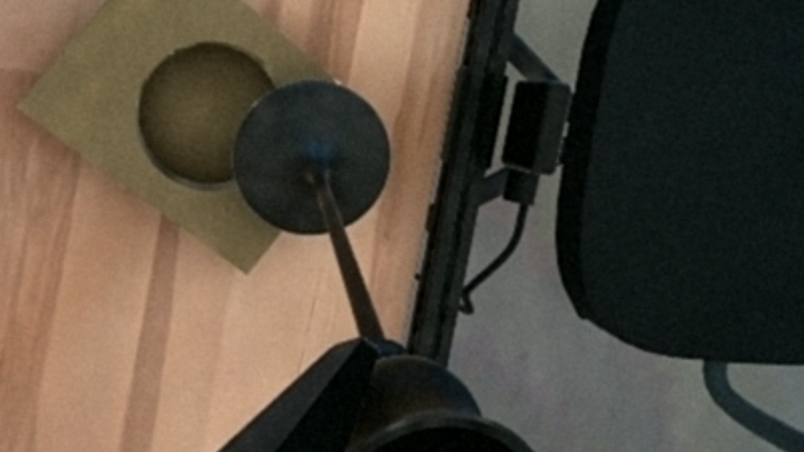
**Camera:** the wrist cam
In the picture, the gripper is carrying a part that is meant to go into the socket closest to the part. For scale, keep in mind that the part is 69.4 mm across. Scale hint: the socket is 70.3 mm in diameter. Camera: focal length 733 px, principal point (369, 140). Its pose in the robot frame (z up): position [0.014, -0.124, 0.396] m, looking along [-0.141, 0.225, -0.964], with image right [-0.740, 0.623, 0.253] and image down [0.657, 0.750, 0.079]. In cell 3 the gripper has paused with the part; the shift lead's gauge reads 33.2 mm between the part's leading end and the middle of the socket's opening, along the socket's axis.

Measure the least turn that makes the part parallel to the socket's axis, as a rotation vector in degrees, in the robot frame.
[1, -9, 0]

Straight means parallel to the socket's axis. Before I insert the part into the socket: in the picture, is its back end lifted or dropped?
Dropped

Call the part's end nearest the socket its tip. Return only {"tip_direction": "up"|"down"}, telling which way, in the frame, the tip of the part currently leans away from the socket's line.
{"tip_direction": "up"}

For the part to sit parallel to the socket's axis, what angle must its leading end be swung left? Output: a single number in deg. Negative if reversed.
6

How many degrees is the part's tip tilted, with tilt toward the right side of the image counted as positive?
6°

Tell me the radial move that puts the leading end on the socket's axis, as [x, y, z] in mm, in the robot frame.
[20.1, -39.0, 0.0]

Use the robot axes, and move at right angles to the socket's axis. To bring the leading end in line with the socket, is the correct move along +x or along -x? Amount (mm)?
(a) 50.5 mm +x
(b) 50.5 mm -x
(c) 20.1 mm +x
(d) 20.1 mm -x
c

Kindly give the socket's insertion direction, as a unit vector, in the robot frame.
[0.00, 0.00, -1.00]

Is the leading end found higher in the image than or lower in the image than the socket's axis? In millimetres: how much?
16.9 mm lower

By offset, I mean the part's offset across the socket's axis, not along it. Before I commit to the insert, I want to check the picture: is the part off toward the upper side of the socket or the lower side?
It's off toward the lower side in the picture.
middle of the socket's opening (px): (213, 116)
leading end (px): (312, 157)
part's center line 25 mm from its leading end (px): (316, 171)
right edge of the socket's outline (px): (288, 116)
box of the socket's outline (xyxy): [135, 41, 288, 191]
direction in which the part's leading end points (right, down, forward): [-0.15, -0.19, 0.97]
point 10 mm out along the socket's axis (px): (214, 118)
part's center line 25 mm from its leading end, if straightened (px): (323, 164)
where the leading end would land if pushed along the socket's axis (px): (300, 150)
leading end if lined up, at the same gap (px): (217, 120)
